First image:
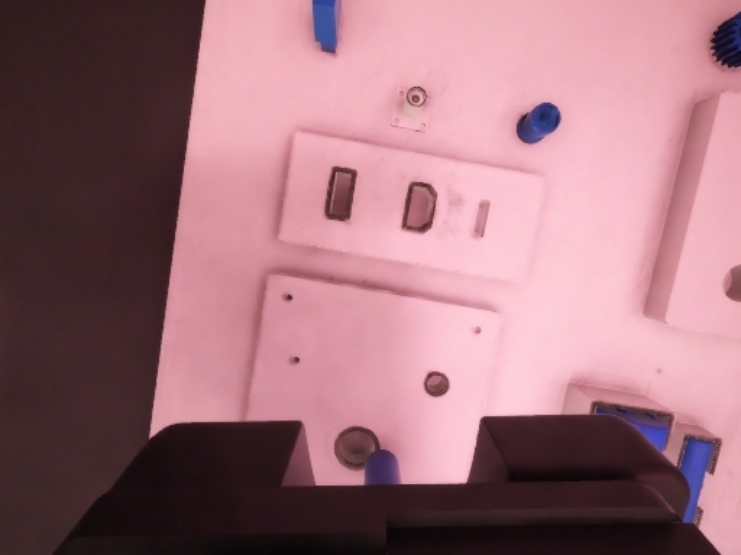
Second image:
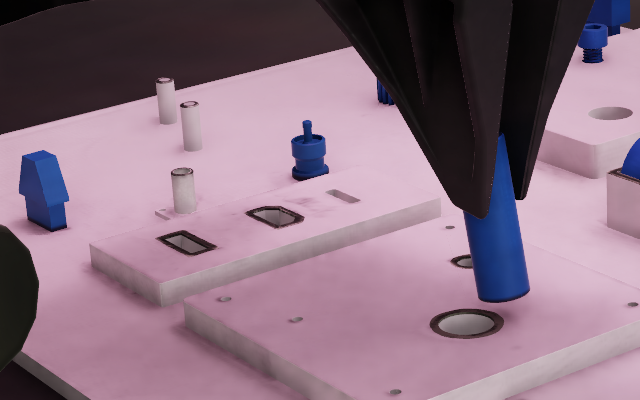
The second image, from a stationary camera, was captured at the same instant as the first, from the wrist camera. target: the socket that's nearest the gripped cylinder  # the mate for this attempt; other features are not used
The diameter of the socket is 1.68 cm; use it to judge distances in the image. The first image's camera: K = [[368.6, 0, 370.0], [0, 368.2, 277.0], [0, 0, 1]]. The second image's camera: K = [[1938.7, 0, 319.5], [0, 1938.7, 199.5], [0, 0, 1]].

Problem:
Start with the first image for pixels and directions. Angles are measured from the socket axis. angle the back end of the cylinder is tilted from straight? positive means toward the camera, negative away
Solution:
+9°

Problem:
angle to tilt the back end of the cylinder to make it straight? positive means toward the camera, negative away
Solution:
-9°

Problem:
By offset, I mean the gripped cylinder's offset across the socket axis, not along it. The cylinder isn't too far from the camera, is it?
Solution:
Yes, it is.

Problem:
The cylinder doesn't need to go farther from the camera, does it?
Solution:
No, it doesn't.

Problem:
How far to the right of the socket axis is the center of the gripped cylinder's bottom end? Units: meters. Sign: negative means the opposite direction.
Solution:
+0.0117

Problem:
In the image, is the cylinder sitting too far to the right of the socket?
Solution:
Yes
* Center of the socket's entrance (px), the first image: (357, 447)
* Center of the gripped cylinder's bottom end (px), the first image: (381, 466)
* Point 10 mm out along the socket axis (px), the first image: (356, 459)
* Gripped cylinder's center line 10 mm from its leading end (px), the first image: (382, 476)
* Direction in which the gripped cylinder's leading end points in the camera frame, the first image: [0.01, 0.07, 1.00]
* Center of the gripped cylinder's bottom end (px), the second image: (504, 294)
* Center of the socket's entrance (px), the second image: (466, 323)
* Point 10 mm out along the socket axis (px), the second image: (465, 292)
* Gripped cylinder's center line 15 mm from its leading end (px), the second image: (496, 247)
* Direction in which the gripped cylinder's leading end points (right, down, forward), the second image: [0.19, 0.95, 0.24]
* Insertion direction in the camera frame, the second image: [0.06, 0.94, 0.34]
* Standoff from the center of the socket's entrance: 0.0067 m
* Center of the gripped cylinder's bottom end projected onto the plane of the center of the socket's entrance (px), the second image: (505, 314)
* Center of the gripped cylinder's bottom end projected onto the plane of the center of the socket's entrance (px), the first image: (381, 458)
